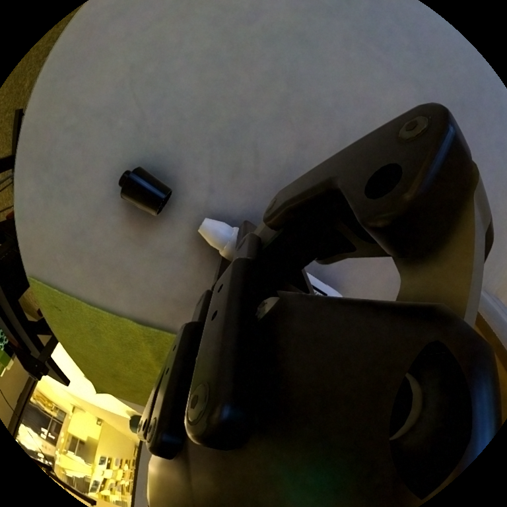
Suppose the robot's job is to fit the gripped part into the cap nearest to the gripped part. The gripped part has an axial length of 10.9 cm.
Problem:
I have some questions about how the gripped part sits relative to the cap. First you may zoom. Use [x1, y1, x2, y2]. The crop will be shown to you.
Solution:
[140, 150, 250, 260]
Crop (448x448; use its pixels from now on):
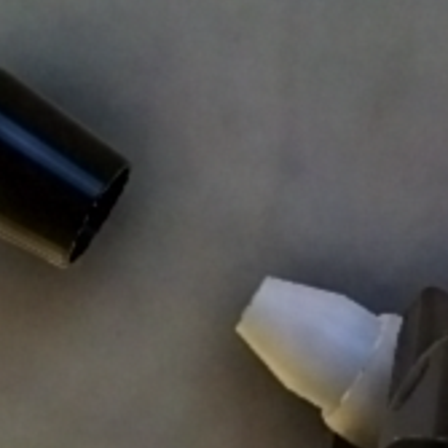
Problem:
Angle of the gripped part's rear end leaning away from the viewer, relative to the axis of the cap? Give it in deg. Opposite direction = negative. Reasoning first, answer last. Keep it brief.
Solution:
If it were straight, the gripped part would be seen about 93° from end-on
It's seen about 93° from end-on
Its rear end leans 93 - 93 = 0°
Answer: 0
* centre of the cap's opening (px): (99, 215)
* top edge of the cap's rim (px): (129, 167)
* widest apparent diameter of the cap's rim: 113 px
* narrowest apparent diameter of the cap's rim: 16 px
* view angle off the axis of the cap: 81 degrees
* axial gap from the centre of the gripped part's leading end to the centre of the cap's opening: 23.4 mm
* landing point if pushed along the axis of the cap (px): (102, 210)
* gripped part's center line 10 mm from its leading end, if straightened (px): (314, 341)
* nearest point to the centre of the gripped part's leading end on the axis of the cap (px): (248, 307)
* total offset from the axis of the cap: 0.7 mm
